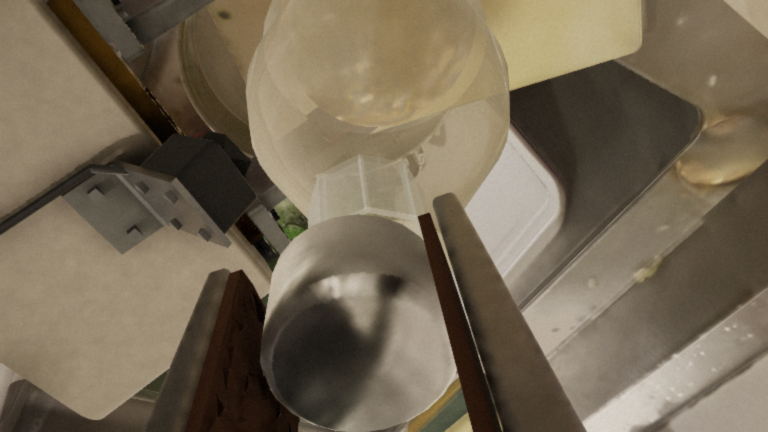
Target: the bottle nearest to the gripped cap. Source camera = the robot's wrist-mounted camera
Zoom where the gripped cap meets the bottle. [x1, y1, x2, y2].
[130, 32, 530, 432]
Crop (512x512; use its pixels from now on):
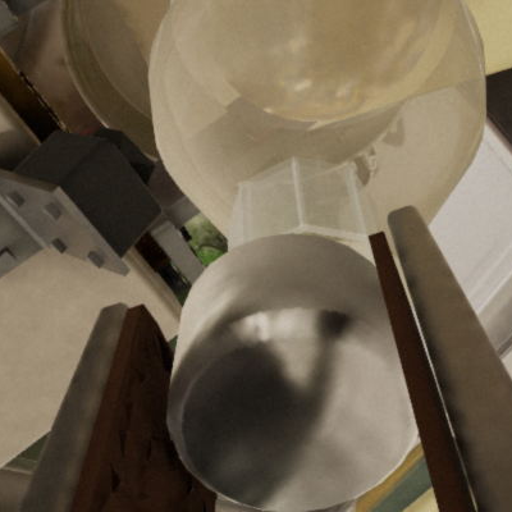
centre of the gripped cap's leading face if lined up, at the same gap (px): (317, 342)
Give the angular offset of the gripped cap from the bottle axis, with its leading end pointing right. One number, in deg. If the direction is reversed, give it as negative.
1
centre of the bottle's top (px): (310, 286)
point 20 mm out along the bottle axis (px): (323, 395)
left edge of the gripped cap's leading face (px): (181, 342)
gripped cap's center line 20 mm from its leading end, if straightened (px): (302, 458)
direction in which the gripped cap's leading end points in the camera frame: [-0.07, -0.45, 0.89]
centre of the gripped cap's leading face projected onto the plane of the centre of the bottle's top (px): (285, 276)
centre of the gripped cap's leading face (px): (290, 331)
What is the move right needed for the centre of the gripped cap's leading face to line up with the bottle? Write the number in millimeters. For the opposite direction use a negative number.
3.5
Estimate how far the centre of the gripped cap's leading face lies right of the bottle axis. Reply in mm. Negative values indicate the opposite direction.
-3.5
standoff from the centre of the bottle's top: 10.8 mm
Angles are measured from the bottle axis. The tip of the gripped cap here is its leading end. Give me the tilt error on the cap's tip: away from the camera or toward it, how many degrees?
Away from the camera, 15°
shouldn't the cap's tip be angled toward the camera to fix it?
yes
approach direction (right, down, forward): [-0.10, -0.66, 0.74]
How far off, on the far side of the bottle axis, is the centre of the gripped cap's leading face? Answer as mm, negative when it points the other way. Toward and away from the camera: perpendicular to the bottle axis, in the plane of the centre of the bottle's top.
-2.8
